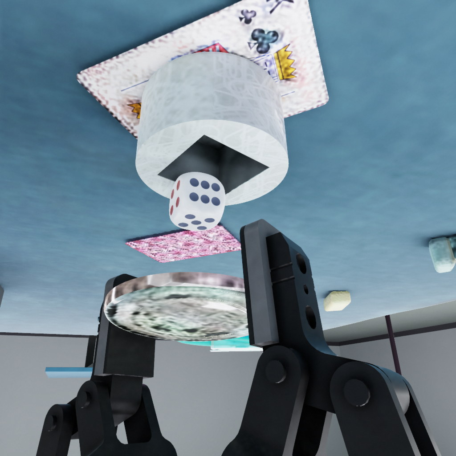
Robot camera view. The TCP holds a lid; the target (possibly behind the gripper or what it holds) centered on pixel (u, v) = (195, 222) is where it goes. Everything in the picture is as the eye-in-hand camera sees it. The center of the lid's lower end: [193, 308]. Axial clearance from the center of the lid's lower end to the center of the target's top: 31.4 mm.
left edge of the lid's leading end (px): [106, 306]
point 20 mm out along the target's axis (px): [194, 273]
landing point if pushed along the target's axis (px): [195, 226]
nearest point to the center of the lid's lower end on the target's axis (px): [194, 306]
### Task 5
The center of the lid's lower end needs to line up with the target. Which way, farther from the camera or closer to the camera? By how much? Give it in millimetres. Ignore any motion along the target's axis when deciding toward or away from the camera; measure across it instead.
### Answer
closer, 4 mm
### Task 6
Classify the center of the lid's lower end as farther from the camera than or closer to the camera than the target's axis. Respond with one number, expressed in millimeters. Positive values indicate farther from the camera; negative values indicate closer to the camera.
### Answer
4
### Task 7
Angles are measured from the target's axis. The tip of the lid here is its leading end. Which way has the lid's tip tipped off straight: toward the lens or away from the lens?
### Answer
Away from the lens, by 8.1°.
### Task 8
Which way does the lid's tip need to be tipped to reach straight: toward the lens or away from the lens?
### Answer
Toward the lens, by 8.1°.
